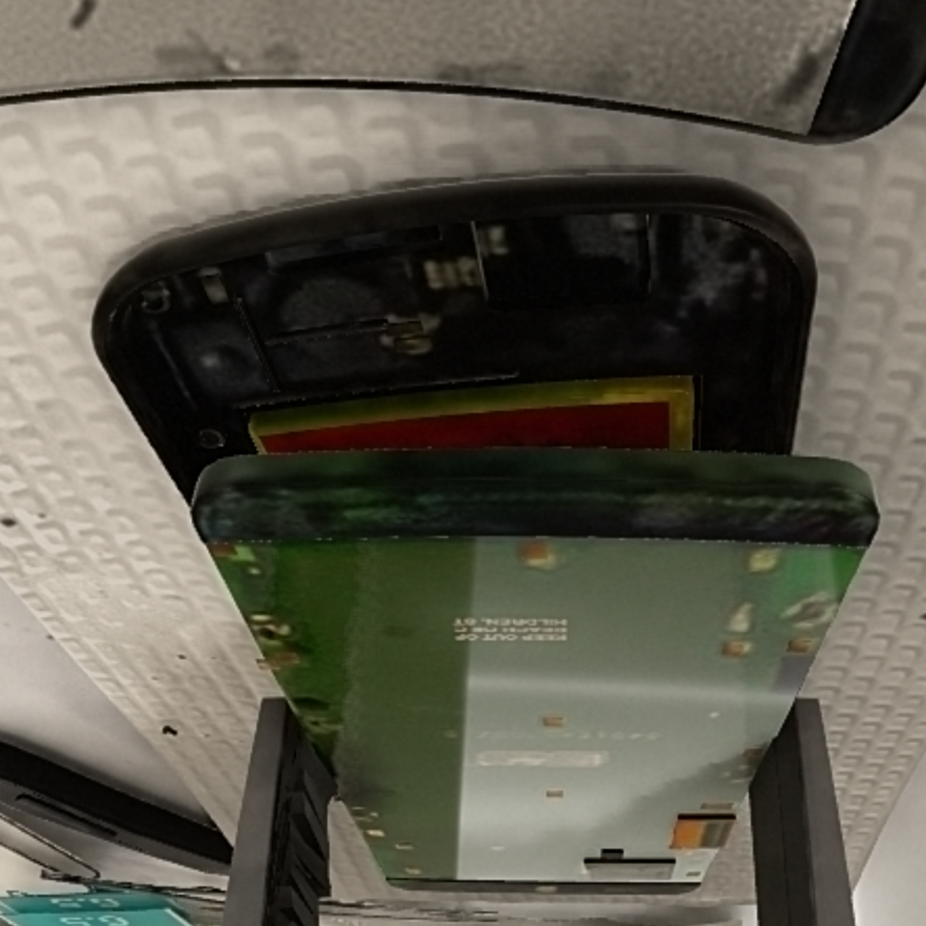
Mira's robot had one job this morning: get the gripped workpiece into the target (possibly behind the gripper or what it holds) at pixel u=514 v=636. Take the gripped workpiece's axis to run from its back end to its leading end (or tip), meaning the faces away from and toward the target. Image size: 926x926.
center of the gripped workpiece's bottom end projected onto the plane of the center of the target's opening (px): [540, 676]
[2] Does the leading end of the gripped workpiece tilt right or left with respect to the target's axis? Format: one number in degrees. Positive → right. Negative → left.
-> 1
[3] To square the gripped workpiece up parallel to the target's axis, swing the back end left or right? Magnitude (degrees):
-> right, 1 deg
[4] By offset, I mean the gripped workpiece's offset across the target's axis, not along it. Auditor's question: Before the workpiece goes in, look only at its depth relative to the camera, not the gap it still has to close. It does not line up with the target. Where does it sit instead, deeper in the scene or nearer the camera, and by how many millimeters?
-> Deeper in the scene, 11.7 mm
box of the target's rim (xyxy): [63, 205, 815, 815]
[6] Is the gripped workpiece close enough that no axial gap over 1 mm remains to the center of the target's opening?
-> no
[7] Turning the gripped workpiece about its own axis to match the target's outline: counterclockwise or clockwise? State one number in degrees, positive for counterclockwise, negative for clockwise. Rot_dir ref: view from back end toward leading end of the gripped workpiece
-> 5
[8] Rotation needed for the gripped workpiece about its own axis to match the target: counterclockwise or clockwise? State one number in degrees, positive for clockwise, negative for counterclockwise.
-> -5
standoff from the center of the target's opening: 12.1 mm
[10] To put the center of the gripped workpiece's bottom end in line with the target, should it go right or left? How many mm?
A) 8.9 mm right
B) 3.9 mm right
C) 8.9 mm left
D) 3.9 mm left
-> D
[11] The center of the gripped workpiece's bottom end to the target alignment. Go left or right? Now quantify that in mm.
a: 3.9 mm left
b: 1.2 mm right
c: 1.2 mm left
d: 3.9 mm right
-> a
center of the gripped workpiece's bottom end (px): [540, 749]
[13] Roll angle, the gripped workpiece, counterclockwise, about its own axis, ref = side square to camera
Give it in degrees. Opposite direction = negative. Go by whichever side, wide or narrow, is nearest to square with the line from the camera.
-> 1
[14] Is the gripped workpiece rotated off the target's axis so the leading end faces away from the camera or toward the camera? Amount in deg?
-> toward, 1 deg
